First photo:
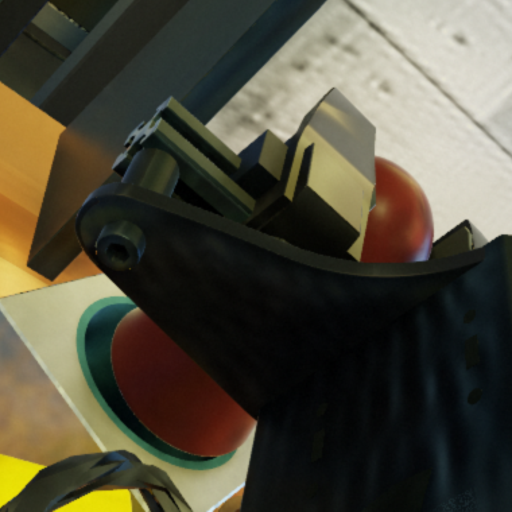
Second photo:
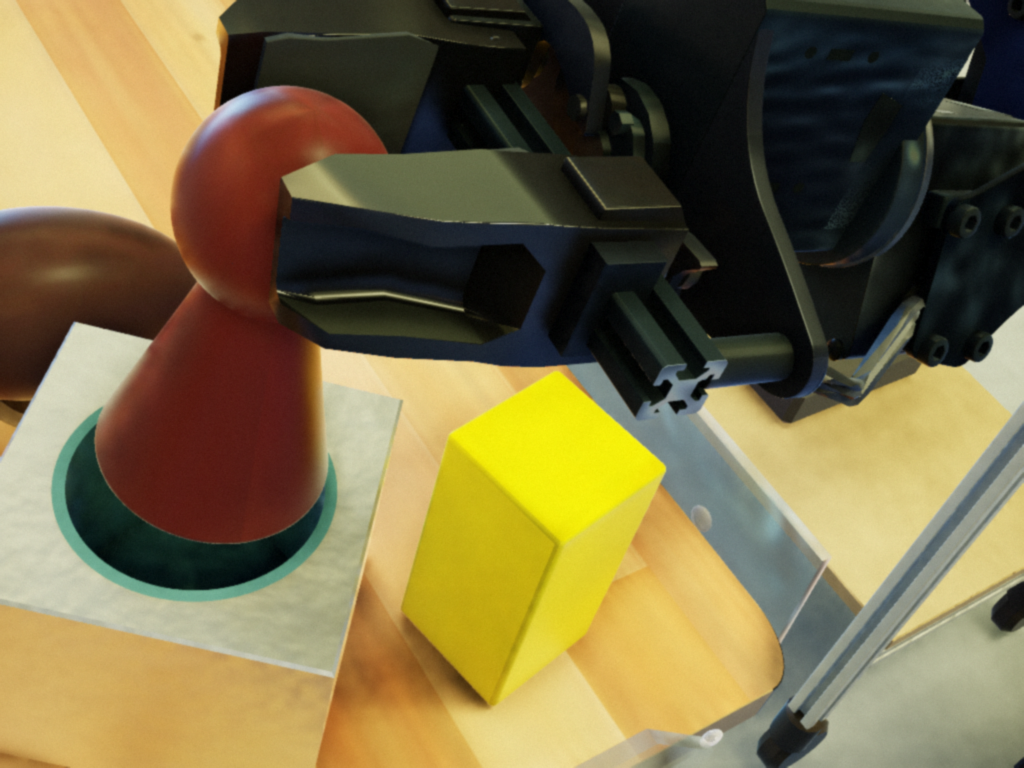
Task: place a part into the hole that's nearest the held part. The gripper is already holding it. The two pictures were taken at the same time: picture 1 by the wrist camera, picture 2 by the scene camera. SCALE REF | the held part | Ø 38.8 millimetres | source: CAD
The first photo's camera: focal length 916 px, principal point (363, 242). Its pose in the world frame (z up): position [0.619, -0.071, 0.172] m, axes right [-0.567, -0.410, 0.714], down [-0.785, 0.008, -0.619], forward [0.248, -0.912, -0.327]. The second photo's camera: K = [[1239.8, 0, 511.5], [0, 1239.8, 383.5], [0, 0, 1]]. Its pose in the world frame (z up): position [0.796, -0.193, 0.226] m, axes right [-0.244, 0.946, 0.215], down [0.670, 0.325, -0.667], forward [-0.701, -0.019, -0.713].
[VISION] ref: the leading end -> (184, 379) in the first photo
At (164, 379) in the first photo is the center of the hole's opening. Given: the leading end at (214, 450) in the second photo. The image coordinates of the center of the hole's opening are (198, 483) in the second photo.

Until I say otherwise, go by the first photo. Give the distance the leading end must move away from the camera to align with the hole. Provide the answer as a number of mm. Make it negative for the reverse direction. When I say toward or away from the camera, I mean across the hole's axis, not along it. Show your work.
The first photo: leading end at (184, 379), hole at (164, 379)
The second photo: leading end at (214, 450), hole at (198, 483)
Let g be the gap along the axis, d the offset away from the first photo's camera, and s the offset downward in the first photo
s ≈ 3.1 mm
In the first photo it looks 3.2 mm out along the axis: 0.83 g + 0.56 d = 3.2
In the second photo it looks 2.2 mm across the axis (right is positive): -1.0 d + 0.08 s = 2.2
Solving: g = 5.2 mm, d = -2.0 mm
Answer: 2.0

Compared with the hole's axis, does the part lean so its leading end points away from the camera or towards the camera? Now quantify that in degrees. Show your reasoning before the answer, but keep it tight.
If it were straight, the part would be seen about 57° from end-on
It's seen about 49° from end-on
Its rear end leans 57 - 49 = 8° towards the camera, so its leading end points away from the camera
Answer: Away, 8°

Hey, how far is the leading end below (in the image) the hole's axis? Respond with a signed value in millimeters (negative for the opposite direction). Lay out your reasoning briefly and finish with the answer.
Leading end at (184, 379), hole at (164, 379)
Gap along the axis ≈ 5.2 mm
Pushed straight in, it lands at (169, 392)
Its miss has a component of 13.8 px down in the image
Scale that way ≈ 4.41 px/mm
Offset = 13.8 / 4.41 = 3.1 mm
Answer: 3.1

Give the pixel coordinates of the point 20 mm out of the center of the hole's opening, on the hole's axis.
(222, 327)

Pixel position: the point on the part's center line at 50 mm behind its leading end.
(333, 251)

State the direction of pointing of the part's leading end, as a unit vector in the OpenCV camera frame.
[-0.68, 0.58, 0.45]

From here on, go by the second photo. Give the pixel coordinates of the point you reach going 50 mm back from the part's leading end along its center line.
(277, 235)

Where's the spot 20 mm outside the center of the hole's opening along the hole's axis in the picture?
(203, 406)

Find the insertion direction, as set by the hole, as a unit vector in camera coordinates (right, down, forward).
[-0.22, 0.67, 0.71]

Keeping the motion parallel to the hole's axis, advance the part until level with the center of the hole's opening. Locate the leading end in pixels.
(212, 469)

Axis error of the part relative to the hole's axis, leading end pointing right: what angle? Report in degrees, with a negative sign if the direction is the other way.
-8

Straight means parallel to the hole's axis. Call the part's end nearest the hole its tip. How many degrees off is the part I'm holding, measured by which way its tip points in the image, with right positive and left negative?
-8°
